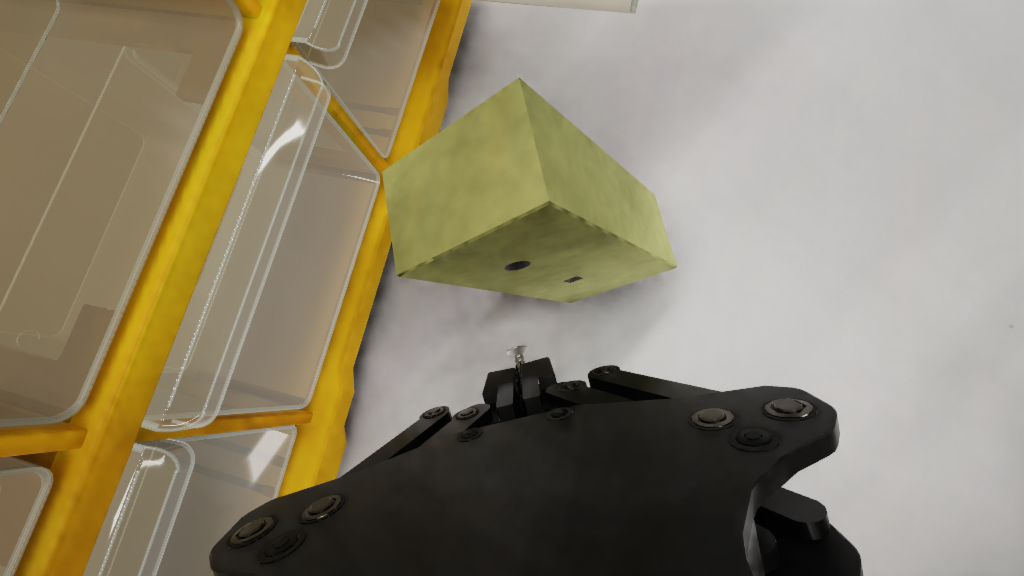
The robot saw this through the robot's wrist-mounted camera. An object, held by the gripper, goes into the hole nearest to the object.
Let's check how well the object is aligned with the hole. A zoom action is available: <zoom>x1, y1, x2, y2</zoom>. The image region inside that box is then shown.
<zoom>420, 220, 580, 380</zoom>
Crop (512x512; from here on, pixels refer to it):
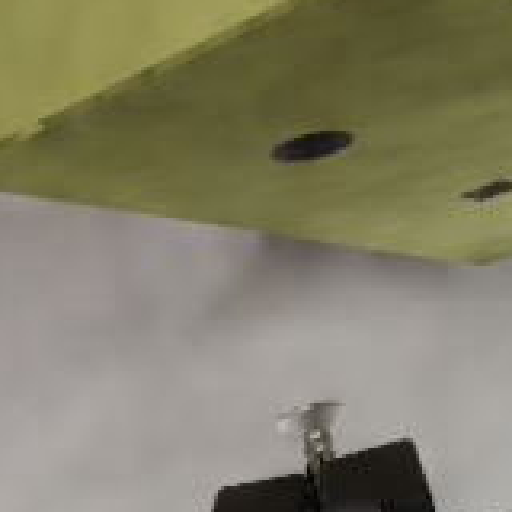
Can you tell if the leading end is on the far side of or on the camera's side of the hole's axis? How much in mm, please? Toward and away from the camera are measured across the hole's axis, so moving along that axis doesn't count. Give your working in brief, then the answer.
Leading end at (310, 411), hole at (312, 146)
Gap along the axis ≈ 25.3 mm
Pushed straight in, it lands at (260, 165)
Its miss has a component of 7.8 px away from the camera
Scale that way ≈ 2.95 px/mm
Offset = 7.8 / 2.95 = 2.6 mm
=> far side, 2.6 mm
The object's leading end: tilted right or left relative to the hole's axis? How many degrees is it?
left, 1°
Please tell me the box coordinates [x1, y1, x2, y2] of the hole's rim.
[273, 132, 351, 160]
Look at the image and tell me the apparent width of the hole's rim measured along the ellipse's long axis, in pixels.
80 px
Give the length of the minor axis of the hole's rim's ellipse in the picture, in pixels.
24 px
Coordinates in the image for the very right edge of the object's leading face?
(344, 403)
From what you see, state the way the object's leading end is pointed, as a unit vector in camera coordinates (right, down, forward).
[-0.21, -0.91, 0.35]
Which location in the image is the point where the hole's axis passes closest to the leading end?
(365, 396)
